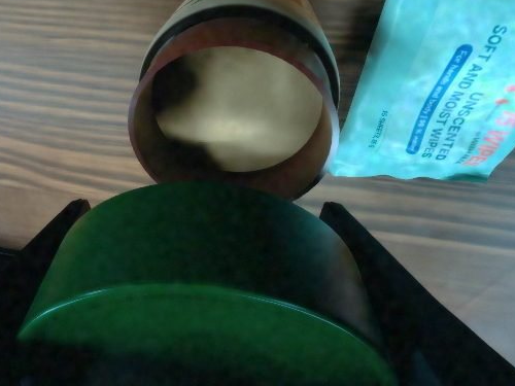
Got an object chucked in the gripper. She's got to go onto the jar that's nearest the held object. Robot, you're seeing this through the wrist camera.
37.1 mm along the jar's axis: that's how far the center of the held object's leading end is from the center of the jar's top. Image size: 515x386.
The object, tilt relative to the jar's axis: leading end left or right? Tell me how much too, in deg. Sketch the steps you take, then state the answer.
Leading end at (202, 297)
10 mm back along its center line: (200, 342)
If it were straight, that would be at (195, 343)
The difference has a component of 4.5 px right
At about 4.98 px/mm, that's 4.5 / 4.98 = 0.9 mm
Its rear end leans asin(0.9 / 10) = 5° that way, so its leading end points left
Answer: Left, 5 deg
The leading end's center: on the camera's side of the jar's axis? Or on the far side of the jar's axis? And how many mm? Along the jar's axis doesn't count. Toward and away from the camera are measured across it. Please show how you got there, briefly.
Leading end at (202, 297), jar at (227, 141)
Gap along the axis ≈ 37.1 mm
Pushed straight on, it lands at (221, 186)
Its miss has a component of 45.3 px away from the camera
Scale that way ≈ 2.58 px/mm
Offset = 45.3 / 2.58 = 17.6 mm
Answer: Far side, 17.6 mm
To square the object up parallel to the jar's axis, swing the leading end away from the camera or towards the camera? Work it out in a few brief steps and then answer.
Leading end at (202, 297)
10 mm back along its center line: (200, 342)
If it were straight, that would be at (195, 343)
The difference has a component of 1.7 px towards the camera
At about 2.29 px/mm, that's 1.7 / 2.29 = 0.7 mm
Its rear end leans asin(0.7 / 10) = 4° that way, so its leading end points away from the camera
Answer: Towards
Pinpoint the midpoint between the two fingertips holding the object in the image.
(203, 218)
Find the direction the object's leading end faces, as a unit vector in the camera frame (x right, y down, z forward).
[0.09, -0.52, 0.85]
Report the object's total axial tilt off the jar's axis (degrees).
7 deg
